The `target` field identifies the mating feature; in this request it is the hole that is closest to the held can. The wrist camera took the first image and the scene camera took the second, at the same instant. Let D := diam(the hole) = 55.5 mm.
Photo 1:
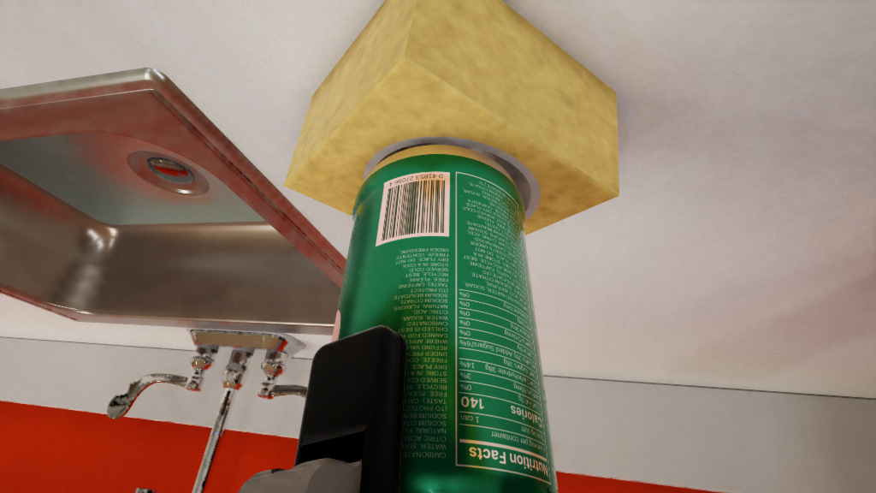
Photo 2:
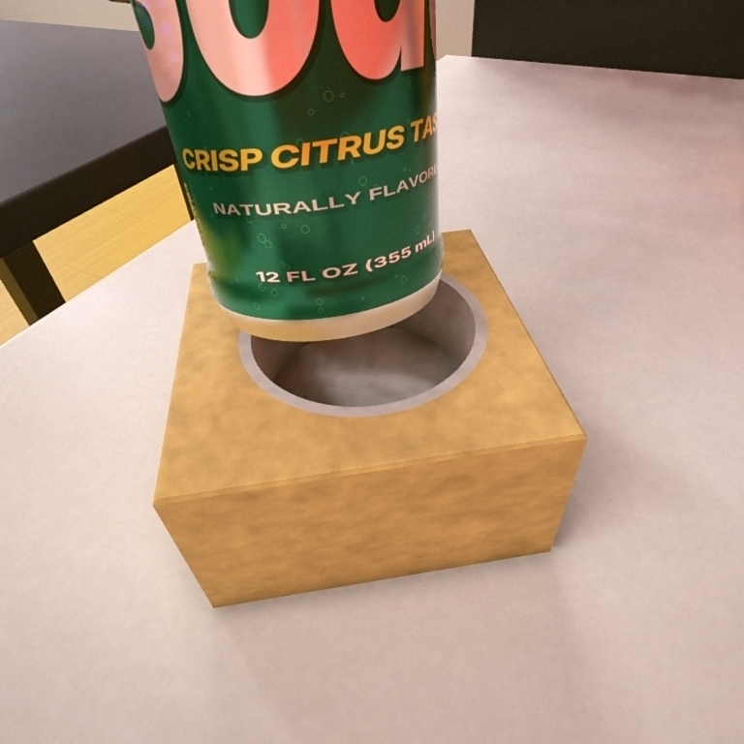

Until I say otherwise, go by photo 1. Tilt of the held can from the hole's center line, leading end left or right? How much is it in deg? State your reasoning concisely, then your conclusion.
Leading end at (439, 202)
50 mm back along its center line: (435, 341)
If it were straight, that would be at (416, 351)
The difference has a component of 17.0 px right
At about 3.6 px/mm, that's 17.0 / 3.6 = 4.7 mm
Its back end leans asin(4.7 / 50) = 5° that way, so its leading end points left
Final answer: left, 5°

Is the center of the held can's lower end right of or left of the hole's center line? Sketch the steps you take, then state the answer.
Leading end at (439, 202), hole at (451, 193)
Gap along the axis ≈ 8.4 mm
Pushed straight in, it lands at (442, 181)
Its miss has a component of 9.8 px left
Scale that way ≈ 2.92 px/mm
Offset = 9.8 / 2.92 = 3.4 mm
Final answer: left

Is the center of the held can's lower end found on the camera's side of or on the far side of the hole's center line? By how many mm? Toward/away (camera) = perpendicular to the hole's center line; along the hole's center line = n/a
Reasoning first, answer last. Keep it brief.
Photo 1: leading end at (439, 202), hole at (451, 193)
Photo 2: leading end at (331, 291), hole at (362, 324)
Let g be the gap along the axis, d the offset away from photo 1's camera, and s the offset to the right in photo 1
s ≈ -3.4 mm
In photo 1 it looks 3.5 mm out along the axis: 0.85 g + 0.53 d + 0.01 s = 3.5
In photo 2 it looks 8.6 mm out along the axis: 0.78 g - 0.5 d + 0.37 s = 8.6
Solving: g = 8.3 mm, d = -6.7 mm
Final answer: camera's side, 6.7 mm

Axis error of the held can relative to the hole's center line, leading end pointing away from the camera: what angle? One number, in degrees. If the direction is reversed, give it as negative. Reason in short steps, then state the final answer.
If it were straight, the held can would be seen about 59° from end-on
It's seen about 48° from end-on
Its back end leans 59 - 48 = 11° towards the camera, so its leading end points away from the camera
Final answer: 11
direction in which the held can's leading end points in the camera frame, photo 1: [0.03, -0.80, 0.60]
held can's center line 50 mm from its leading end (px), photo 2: (295, 55)
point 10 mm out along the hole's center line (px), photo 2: (359, 291)
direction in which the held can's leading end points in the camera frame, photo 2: [0.11, 0.85, 0.52]
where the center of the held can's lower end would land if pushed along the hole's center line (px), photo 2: (335, 318)

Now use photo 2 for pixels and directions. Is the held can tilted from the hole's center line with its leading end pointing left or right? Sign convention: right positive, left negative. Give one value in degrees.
2
